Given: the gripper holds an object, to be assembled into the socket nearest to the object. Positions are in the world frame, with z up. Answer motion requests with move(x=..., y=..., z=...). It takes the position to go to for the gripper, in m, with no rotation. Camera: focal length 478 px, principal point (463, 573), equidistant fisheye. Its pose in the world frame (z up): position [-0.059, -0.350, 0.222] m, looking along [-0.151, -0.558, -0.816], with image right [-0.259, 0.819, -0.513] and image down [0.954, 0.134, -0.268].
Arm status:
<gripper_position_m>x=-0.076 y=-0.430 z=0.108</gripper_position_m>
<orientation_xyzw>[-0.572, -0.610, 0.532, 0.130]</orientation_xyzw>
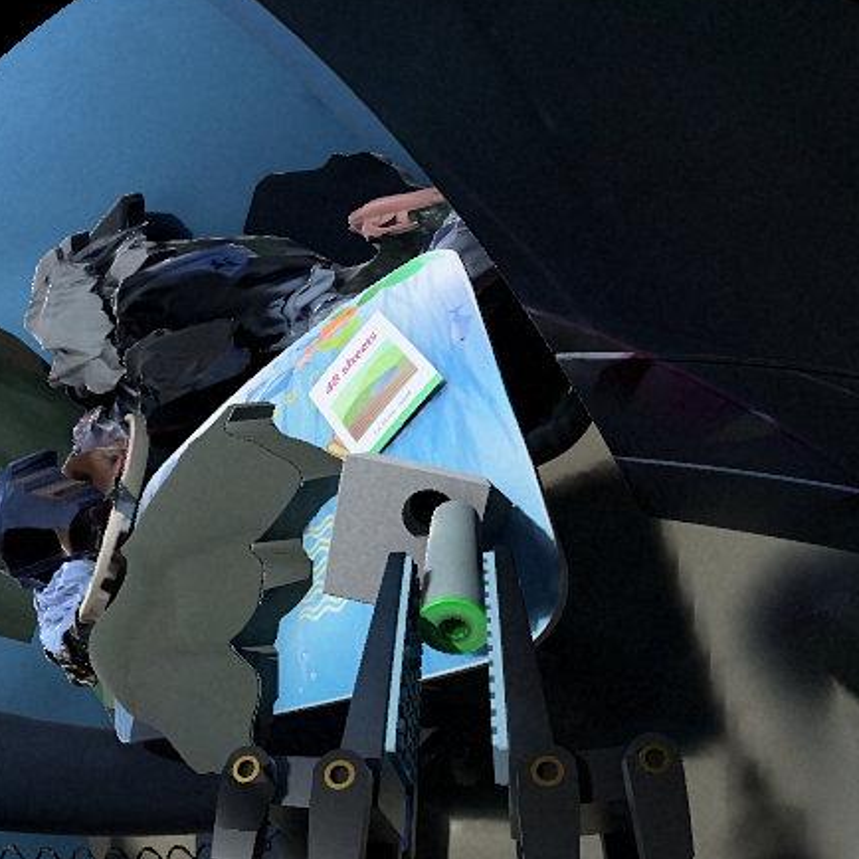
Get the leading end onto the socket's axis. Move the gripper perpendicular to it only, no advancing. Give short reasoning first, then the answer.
Now at x=-0.076 y=-0.430 z=0.108
Move by x=0.002 y=-0.009 z=0.006
x: -0.076 + 0.002 = -0.074
y: -0.430 - 0.009 = -0.439
z: 0.108 + 0.006 = 0.114
=> move(x=-0.074, y=-0.439, z=0.114)
